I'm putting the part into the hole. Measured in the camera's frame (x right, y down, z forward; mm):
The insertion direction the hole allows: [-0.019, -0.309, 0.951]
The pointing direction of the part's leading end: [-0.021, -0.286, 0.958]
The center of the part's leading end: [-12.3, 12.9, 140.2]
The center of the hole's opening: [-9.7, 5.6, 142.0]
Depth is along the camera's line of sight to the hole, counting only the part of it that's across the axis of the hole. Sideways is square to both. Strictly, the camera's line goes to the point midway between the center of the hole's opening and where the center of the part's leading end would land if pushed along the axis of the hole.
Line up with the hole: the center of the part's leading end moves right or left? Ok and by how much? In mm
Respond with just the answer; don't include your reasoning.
right, 2 mm

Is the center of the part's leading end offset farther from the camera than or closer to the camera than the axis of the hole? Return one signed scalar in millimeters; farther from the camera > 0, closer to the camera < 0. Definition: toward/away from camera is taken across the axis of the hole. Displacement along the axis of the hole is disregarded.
7

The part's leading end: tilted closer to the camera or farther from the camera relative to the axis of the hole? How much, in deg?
farther, 1 degree
